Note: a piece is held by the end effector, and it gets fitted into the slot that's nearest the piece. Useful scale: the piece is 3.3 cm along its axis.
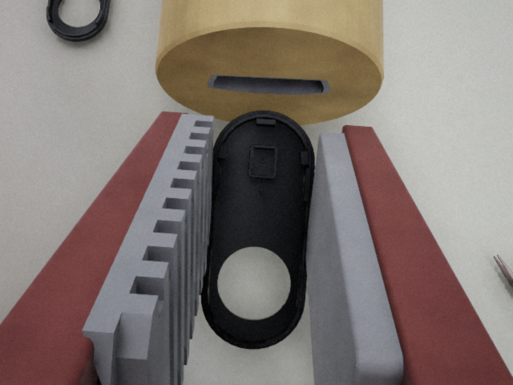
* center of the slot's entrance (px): (268, 85)
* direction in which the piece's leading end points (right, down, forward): [0.08, -1.00, 0.02]

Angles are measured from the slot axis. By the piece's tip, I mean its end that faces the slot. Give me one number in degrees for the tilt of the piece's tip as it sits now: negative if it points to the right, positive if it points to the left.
-2°

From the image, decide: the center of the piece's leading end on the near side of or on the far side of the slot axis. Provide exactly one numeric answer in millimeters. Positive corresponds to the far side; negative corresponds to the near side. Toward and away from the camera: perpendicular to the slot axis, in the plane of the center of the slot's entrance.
-1.6

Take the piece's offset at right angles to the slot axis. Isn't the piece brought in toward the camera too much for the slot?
Yes

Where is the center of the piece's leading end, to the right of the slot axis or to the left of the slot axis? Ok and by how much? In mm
left, 0.1 mm
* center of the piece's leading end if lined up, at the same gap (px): (267, 115)
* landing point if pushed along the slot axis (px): (268, 80)

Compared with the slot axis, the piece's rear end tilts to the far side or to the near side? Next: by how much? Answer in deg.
far side, 13°

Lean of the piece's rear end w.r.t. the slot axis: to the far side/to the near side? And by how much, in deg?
far side, 13°
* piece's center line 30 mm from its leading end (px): (250, 329)
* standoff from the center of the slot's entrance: 4.4 mm
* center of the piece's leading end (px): (266, 110)
